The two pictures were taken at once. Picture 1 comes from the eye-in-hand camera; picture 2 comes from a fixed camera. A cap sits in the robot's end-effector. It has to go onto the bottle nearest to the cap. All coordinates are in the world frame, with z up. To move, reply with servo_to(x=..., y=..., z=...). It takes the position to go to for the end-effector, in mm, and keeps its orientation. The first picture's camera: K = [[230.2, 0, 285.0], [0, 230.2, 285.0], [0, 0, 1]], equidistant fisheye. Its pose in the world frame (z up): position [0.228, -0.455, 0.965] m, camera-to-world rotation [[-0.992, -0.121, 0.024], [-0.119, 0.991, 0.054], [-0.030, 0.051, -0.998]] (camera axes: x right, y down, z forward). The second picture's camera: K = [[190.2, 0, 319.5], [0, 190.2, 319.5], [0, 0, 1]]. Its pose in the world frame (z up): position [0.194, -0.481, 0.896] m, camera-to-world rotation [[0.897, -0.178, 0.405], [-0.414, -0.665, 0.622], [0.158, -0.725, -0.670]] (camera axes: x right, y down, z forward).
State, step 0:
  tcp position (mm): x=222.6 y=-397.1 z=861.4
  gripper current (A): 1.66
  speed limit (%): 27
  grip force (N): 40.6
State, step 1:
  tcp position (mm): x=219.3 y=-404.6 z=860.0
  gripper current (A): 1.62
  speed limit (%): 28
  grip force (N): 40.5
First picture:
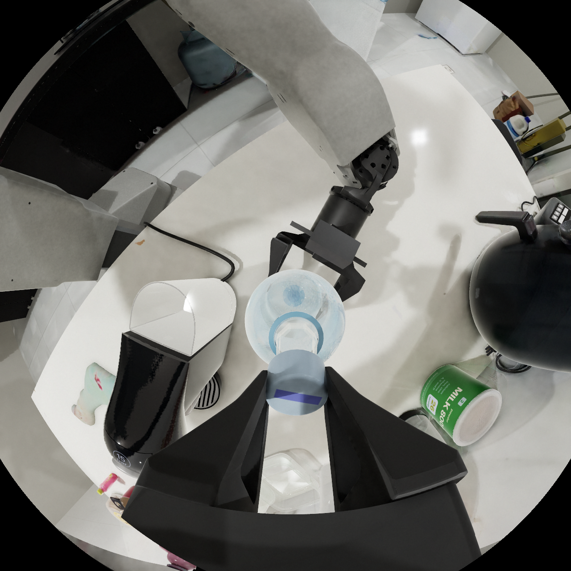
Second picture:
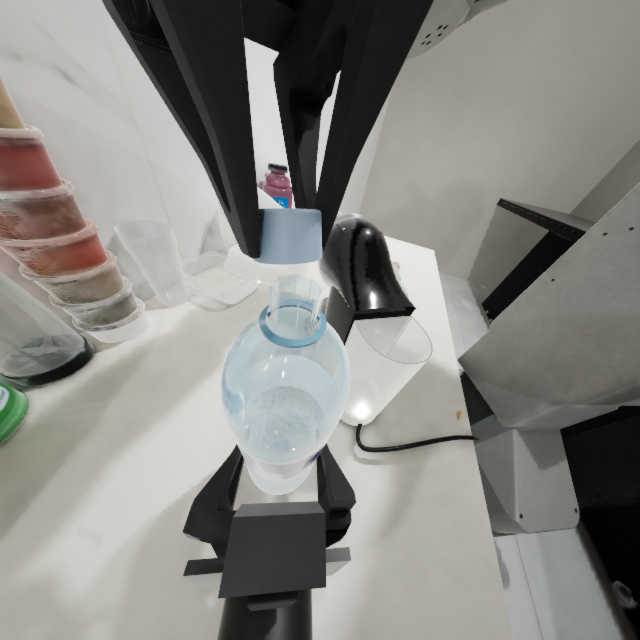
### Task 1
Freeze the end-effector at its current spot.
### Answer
servo_to(x=219.3, y=-404.6, z=860.0)
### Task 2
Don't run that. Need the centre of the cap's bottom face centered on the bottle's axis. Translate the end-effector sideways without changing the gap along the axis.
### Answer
servo_to(x=220.3, y=-414.1, z=860.0)
